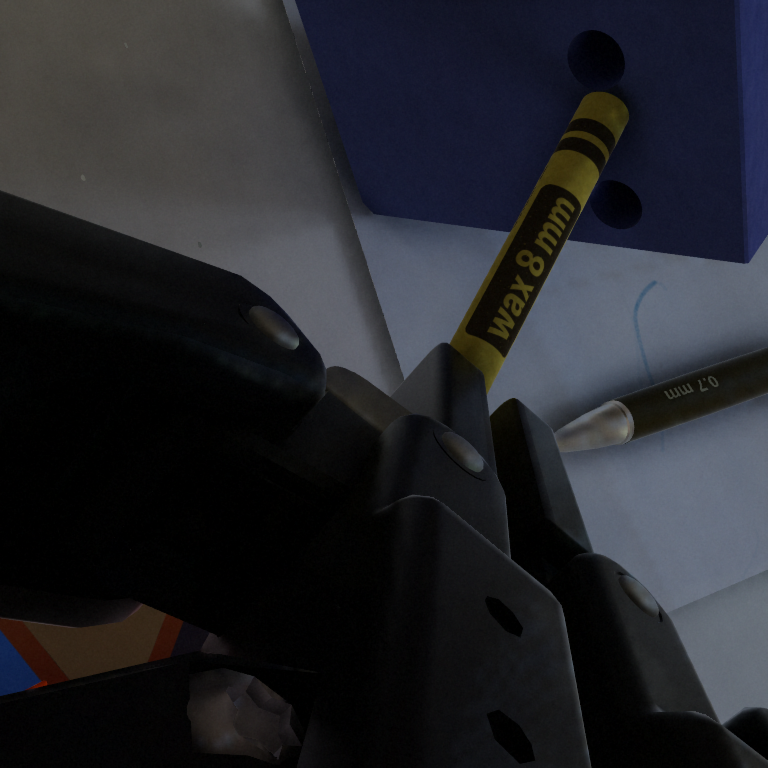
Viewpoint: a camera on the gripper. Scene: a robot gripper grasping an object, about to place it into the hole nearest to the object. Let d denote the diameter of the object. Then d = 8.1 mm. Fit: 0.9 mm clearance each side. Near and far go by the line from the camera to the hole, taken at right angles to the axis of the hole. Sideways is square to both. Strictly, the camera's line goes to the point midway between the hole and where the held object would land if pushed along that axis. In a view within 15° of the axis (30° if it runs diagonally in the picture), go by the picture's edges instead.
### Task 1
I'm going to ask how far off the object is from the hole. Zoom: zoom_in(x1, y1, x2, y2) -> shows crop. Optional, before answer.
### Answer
zoom_in(410, 0, 720, 310)
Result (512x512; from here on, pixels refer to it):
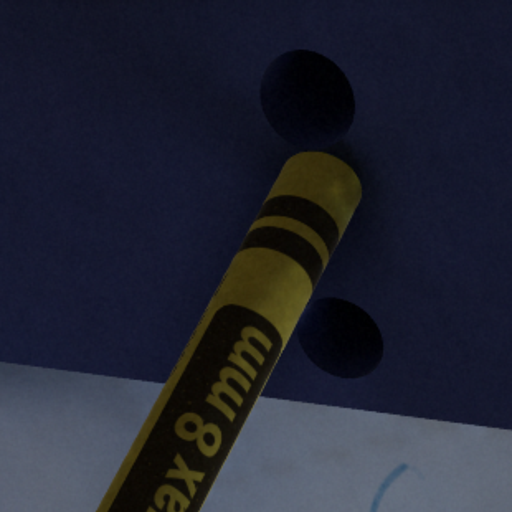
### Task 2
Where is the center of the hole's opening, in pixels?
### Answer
[306, 100]
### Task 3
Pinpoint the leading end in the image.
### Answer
[323, 180]
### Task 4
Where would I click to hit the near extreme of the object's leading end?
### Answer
[346, 160]
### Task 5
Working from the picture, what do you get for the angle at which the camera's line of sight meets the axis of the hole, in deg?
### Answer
36.8
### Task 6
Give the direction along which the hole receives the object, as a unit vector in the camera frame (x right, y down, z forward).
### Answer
[0.59, -0.63, 0.51]
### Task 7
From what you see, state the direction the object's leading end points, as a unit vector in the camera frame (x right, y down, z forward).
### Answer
[0.46, -0.82, 0.33]
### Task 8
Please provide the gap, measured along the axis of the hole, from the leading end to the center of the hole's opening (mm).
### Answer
1.6
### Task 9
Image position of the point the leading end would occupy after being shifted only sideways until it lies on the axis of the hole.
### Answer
[298, 108]
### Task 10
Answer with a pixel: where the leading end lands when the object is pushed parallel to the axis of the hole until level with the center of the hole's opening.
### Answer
[330, 172]
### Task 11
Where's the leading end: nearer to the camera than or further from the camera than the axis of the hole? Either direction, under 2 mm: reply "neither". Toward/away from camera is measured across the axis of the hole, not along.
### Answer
further
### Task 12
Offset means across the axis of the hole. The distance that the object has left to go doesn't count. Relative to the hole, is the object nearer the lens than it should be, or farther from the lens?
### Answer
Farther
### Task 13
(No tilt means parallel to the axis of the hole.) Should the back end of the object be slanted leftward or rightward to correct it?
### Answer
It should be slanted leftward.
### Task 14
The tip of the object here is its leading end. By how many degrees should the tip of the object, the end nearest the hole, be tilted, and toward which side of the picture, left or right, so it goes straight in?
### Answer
13.4° to the right
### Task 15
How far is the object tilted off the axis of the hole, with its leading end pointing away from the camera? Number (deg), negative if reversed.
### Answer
-9.9
